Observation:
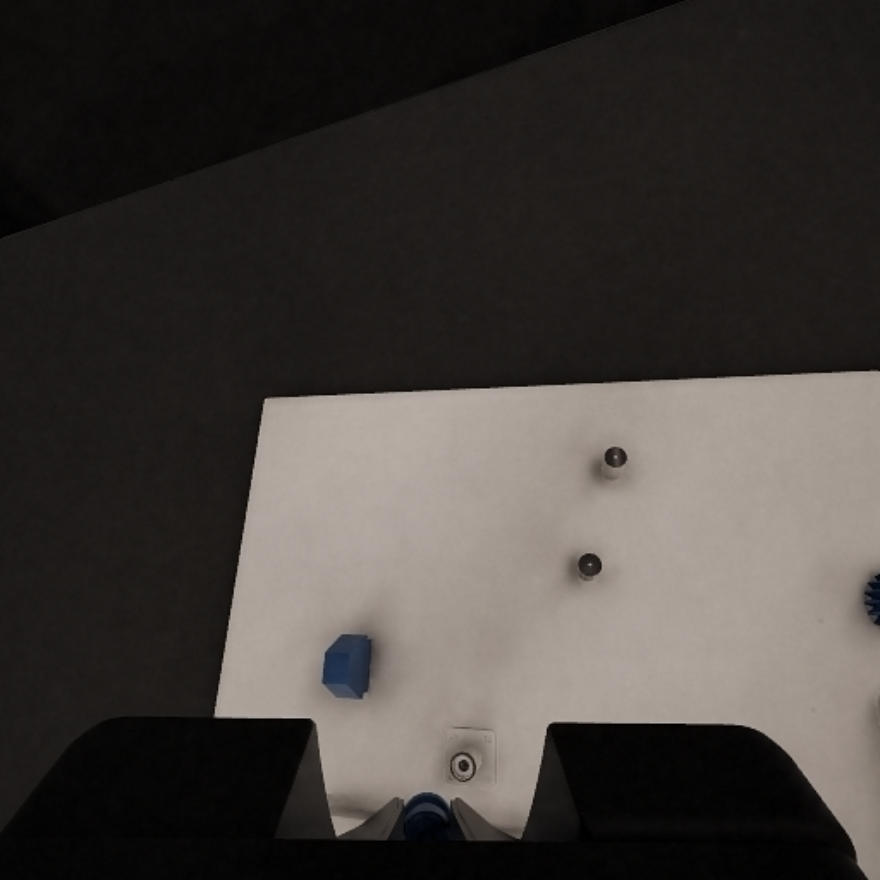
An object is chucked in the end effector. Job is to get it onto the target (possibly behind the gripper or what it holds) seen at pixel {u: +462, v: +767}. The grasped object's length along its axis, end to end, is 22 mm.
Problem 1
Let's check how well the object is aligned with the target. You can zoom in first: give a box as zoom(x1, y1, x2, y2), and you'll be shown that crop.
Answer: zoom(350, 690, 540, 880)
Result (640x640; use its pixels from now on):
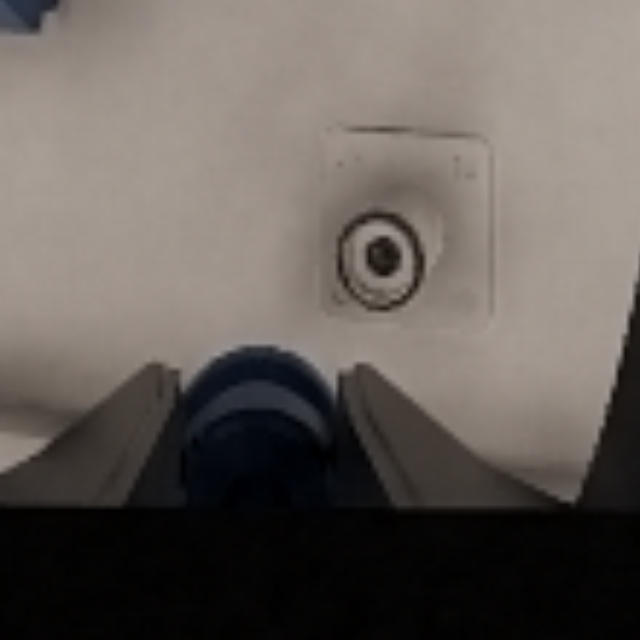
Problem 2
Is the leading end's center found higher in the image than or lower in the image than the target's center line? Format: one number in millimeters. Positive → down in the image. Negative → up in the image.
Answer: +7.4
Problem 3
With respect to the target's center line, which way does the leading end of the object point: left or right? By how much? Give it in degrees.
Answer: left, 12°
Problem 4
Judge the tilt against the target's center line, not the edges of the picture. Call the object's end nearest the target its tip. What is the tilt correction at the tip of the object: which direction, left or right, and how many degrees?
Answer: Right, 12°
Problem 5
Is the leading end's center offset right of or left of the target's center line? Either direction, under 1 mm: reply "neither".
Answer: left
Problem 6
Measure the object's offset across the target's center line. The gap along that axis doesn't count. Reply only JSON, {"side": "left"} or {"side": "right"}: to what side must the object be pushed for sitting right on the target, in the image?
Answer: {"side": "right"}
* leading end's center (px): x=258, y=448
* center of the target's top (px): x=379, y=261
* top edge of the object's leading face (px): x=258, y=343
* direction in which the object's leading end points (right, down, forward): [-0.01, 0.34, 0.94]
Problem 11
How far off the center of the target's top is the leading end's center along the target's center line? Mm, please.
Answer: Unclear from nearly end-on: probably 23 to 45 mm. A look from the side would help.
